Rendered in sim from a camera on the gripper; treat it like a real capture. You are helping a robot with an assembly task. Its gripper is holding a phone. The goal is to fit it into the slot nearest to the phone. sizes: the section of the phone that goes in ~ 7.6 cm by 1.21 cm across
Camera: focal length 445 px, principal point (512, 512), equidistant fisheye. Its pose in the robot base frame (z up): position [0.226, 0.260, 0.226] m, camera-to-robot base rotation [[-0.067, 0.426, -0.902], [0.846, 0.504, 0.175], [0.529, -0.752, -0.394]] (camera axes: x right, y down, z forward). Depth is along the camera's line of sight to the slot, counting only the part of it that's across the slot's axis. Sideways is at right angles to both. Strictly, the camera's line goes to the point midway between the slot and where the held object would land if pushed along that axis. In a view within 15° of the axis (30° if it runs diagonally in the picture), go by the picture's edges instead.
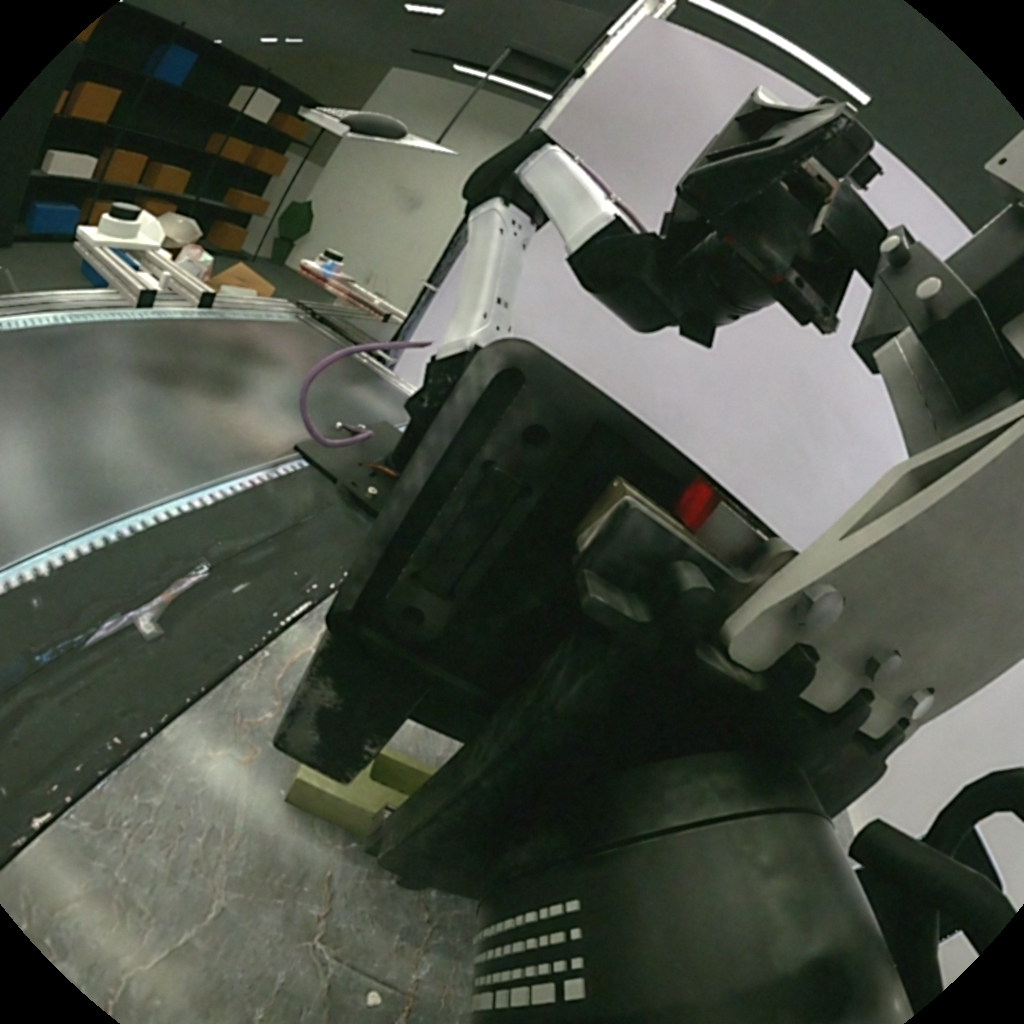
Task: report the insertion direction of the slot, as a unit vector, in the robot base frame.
[0.00, 0.00, -1.00]
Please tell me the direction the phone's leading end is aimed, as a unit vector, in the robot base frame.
[-0.14, 0.00, -0.99]
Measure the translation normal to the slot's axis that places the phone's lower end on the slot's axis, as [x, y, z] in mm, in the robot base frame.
[24.5, 16.7, 0.0]
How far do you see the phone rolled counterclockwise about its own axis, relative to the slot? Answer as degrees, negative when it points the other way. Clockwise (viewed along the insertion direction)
0
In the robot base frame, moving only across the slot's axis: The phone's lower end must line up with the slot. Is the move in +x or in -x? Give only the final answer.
+x
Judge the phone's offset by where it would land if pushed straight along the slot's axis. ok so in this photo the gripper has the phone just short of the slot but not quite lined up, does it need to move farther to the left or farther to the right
farther to the right
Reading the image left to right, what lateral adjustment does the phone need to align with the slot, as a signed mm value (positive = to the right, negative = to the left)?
+26.7 mm
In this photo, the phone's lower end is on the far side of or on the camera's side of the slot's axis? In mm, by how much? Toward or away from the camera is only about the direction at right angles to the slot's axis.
12.9 mm to the far side
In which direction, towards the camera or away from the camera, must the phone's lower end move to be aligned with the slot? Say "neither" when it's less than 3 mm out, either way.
towards
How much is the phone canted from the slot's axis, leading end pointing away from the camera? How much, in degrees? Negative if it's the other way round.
7
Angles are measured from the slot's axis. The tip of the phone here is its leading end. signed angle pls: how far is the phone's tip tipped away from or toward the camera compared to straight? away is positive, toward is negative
+7°
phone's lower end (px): (445, 726)
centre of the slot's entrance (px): (449, 796)
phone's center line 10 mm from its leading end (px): (454, 718)
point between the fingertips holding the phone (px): (528, 643)
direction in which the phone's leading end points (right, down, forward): [-0.52, 0.68, 0.51]
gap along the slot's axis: 21.0 mm
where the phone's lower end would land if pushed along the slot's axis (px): (427, 744)
